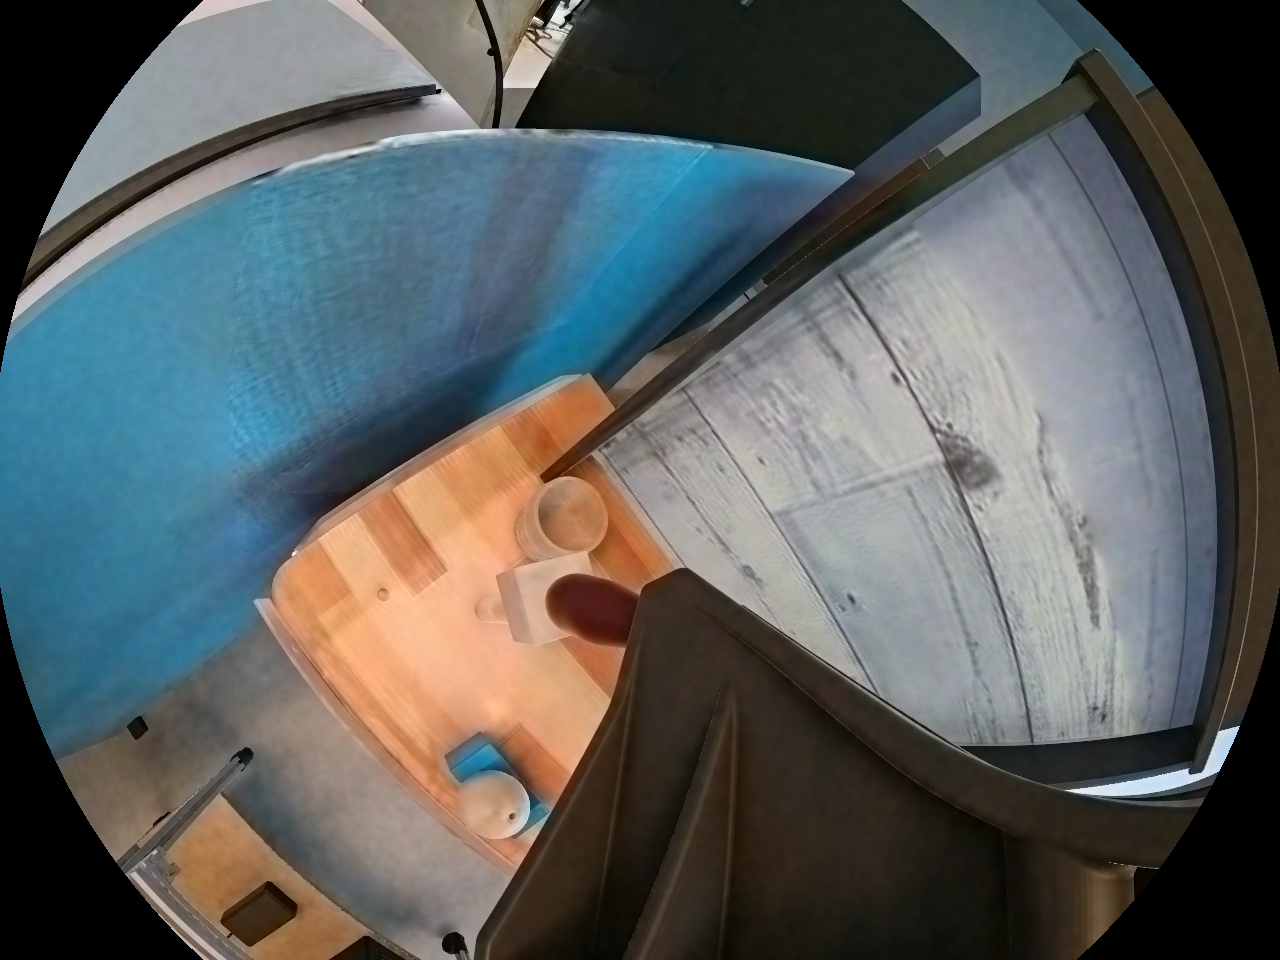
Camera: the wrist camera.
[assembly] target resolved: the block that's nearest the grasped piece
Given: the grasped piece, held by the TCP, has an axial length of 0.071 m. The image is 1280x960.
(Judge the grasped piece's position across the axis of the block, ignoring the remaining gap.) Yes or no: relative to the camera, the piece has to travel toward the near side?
No

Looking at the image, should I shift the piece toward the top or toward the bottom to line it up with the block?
Shift it toward the top of the image.

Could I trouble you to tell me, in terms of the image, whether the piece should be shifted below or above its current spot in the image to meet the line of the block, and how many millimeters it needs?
Above, 1 mm

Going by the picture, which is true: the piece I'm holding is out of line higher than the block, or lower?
lower

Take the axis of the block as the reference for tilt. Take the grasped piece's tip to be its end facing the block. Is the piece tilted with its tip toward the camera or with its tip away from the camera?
It's tilted 4° with its tip toward the camera.

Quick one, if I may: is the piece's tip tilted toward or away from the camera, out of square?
Toward

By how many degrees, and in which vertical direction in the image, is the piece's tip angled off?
12° up

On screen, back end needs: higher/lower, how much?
Higher, 12°
